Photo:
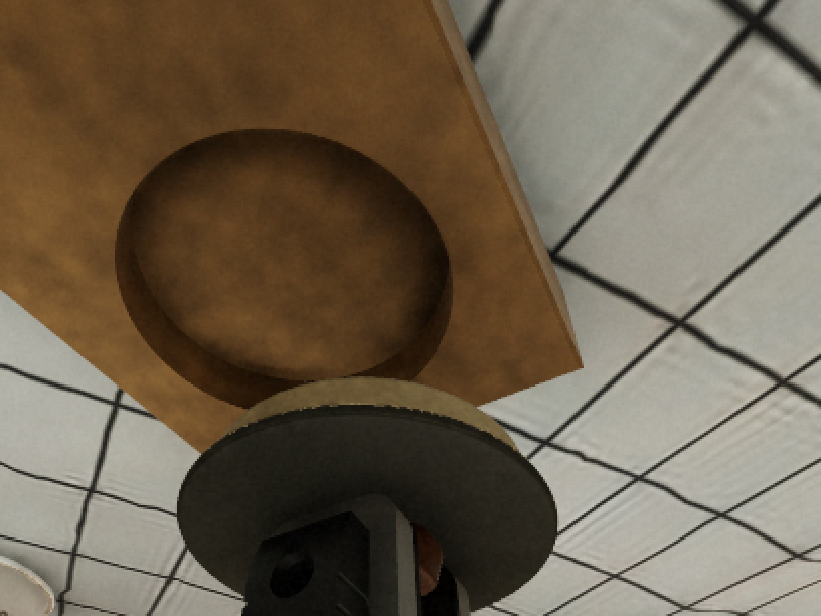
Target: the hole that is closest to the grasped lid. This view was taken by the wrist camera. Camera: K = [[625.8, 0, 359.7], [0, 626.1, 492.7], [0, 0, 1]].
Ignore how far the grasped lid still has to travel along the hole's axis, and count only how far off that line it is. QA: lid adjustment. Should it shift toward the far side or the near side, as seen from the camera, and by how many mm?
Near side, 11.5 mm
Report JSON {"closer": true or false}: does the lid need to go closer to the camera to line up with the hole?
{"closer": true}
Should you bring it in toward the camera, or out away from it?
In toward the camera
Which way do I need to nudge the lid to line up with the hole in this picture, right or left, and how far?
Left, 17.5 mm
